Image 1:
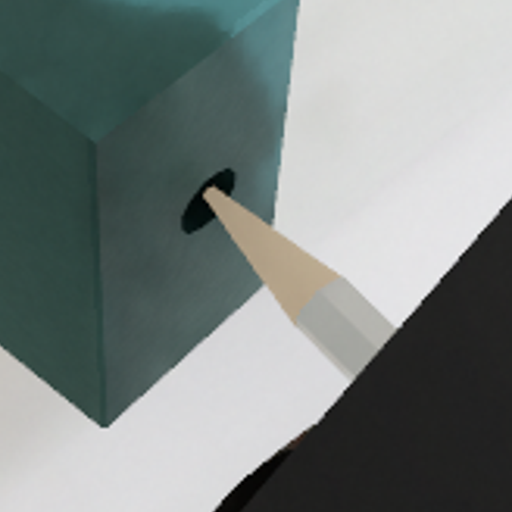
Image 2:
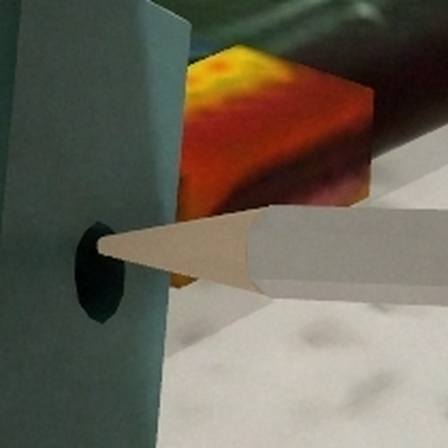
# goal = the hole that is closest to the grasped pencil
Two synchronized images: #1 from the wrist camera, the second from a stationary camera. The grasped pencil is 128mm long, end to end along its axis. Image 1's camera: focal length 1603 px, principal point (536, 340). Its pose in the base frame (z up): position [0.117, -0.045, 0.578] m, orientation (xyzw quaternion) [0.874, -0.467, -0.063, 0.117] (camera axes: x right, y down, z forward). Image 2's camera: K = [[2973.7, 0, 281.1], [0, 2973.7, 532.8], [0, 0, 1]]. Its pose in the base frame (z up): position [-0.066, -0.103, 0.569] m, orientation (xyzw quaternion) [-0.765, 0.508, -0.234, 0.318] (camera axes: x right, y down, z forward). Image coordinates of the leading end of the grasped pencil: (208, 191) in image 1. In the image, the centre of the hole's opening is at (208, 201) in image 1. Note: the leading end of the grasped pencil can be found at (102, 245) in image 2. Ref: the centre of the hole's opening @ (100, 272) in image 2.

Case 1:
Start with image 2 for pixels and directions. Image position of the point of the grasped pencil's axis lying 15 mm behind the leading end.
(282, 252)
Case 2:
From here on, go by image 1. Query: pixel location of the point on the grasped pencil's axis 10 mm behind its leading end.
(288, 270)
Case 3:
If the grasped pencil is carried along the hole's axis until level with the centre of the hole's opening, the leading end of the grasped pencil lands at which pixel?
(207, 190)
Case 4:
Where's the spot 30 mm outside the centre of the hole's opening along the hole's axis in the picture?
(478, 407)
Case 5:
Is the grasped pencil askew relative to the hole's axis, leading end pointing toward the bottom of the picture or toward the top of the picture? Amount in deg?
Up, 7°
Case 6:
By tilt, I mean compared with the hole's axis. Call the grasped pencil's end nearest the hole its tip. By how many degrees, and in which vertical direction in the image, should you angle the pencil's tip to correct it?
7° down
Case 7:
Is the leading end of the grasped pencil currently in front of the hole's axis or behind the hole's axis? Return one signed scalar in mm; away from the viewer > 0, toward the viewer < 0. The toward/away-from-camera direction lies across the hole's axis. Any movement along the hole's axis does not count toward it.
-2
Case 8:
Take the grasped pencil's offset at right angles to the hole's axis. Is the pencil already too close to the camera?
Yes
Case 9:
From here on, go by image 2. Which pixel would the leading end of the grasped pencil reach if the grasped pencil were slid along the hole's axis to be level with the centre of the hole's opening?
(100, 245)
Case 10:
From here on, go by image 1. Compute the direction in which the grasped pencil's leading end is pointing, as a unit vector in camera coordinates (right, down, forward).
[-0.71, -0.68, 0.17]
